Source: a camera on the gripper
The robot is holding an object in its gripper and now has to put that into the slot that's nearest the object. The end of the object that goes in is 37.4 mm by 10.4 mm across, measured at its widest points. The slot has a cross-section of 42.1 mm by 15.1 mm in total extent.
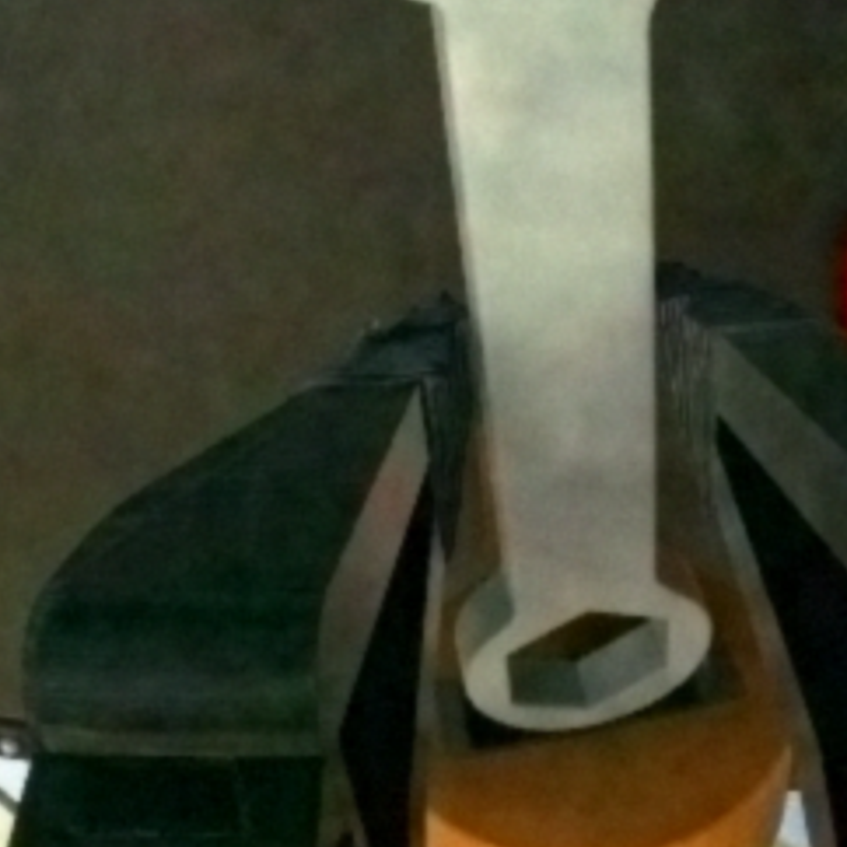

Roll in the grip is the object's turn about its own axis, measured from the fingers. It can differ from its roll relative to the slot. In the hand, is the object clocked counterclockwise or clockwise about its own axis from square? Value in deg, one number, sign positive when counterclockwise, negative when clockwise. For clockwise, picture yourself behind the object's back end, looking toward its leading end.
8
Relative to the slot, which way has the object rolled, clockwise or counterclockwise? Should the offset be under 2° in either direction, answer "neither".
neither
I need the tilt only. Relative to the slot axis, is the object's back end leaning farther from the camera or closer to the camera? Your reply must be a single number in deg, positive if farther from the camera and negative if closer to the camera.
-8
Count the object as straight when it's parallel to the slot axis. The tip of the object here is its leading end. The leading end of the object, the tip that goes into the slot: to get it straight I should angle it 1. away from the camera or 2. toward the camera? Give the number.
2
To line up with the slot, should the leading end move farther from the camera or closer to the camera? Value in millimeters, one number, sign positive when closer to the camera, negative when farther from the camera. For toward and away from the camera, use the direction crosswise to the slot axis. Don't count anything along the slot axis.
-4.4
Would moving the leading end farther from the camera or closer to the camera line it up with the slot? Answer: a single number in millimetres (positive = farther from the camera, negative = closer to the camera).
4.4
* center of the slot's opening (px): (588,691)
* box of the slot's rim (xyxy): [457, 632, 722, 750]
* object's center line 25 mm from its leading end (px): (582,616)
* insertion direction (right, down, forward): [0.11, 0.90, 0.42]
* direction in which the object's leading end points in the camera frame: [0.10, 0.84, 0.54]
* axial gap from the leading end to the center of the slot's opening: 3.2 mm
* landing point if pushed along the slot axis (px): (589,711)
